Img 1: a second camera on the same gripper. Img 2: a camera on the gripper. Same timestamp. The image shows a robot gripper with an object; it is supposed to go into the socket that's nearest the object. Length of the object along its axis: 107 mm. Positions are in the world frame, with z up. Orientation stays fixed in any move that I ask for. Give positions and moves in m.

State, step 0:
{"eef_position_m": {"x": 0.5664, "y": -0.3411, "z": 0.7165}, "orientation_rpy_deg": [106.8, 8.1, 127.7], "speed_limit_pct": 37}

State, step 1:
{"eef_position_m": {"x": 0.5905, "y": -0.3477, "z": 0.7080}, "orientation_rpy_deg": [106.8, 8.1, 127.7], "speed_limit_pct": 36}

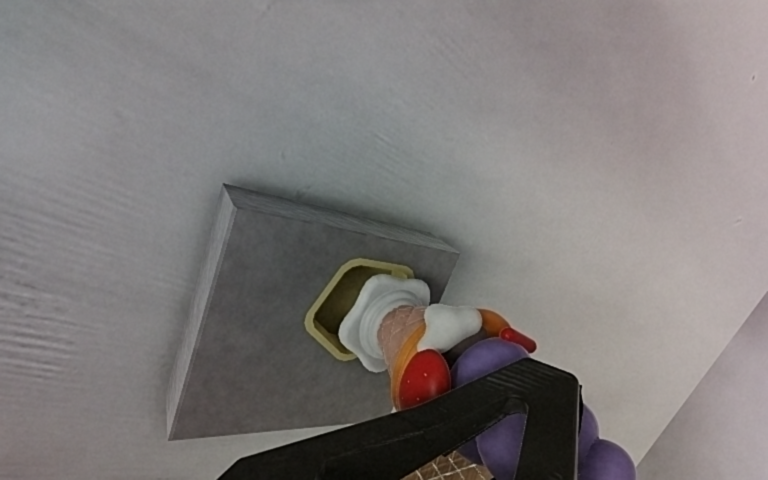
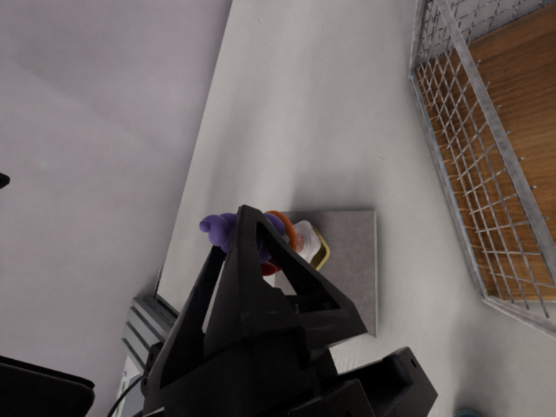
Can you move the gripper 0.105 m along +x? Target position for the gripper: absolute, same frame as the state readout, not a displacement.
{"x": 0.6955, "y": -0.3477, "z": 0.7080}
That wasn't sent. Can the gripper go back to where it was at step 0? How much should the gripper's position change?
{"x": -0.0241, "y": 0.0066, "z": 0.0085}
